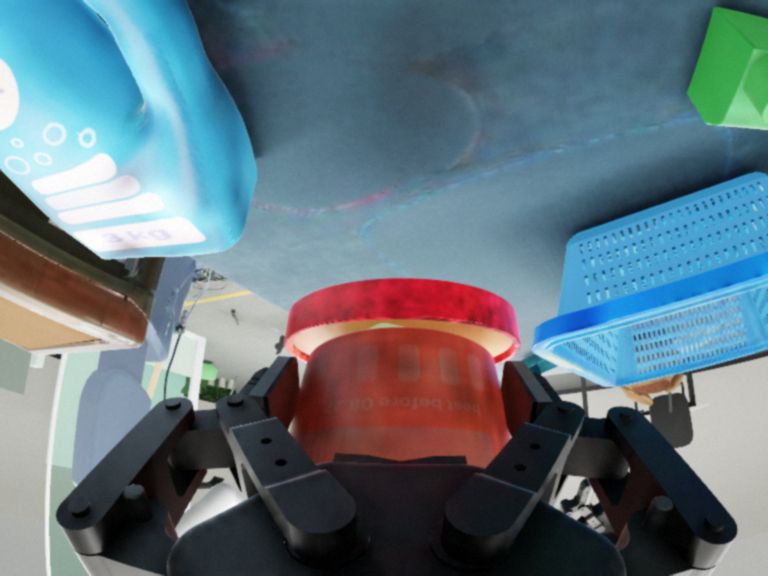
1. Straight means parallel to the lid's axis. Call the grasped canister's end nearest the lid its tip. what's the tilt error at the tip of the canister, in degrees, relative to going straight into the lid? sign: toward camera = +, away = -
-11.1°
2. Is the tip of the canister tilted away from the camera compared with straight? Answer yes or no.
yes
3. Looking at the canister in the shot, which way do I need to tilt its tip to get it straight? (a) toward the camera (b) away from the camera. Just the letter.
a
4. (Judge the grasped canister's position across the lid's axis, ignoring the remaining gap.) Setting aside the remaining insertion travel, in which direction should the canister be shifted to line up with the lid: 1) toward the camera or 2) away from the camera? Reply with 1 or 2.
2
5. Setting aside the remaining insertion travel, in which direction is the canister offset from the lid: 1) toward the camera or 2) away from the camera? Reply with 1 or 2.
1
